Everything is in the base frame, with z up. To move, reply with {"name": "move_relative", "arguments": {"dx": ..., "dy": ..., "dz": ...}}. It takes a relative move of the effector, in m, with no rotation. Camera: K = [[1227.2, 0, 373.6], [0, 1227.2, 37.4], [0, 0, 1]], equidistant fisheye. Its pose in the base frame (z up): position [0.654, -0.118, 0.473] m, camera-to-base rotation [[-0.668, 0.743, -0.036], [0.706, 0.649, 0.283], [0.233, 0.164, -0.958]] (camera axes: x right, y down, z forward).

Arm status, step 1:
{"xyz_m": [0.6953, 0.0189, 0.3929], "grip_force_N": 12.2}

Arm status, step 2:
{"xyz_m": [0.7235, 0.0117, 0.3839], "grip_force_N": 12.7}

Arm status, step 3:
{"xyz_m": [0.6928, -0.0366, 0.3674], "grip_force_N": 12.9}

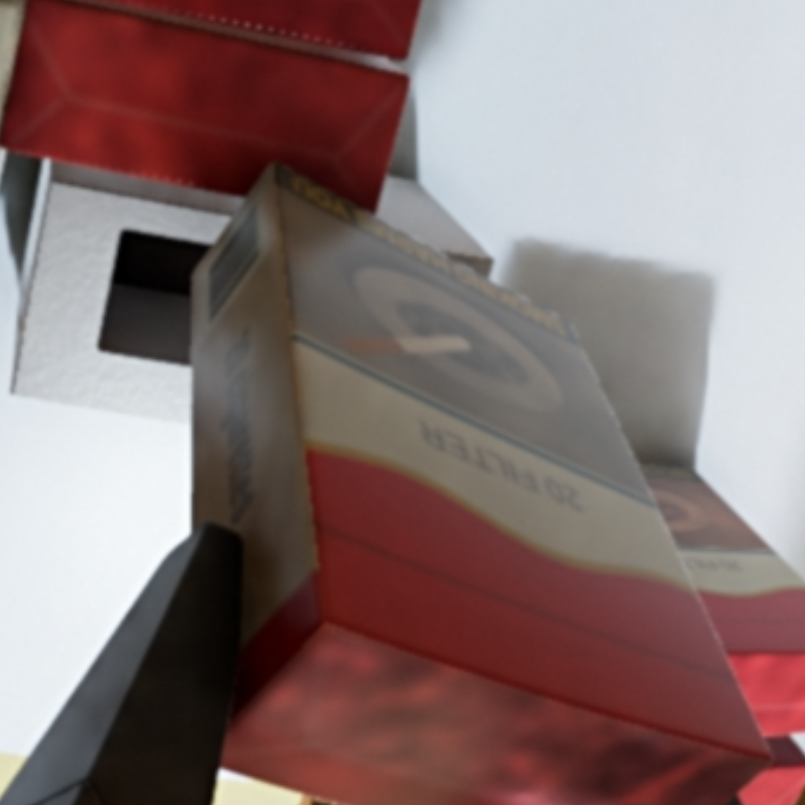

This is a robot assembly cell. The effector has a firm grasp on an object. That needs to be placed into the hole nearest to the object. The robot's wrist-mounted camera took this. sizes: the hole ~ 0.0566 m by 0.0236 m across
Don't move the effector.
{"name": "move_relative", "arguments": {"dx": 0.0000, "dy": 0.0000, "dz": 0.0000}}

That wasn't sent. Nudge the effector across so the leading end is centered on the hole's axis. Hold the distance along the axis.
{"name": "move_relative", "arguments": {"dx": 0.0205, "dy": 0.0001, "dz": 0.0000}}

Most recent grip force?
12.9 N
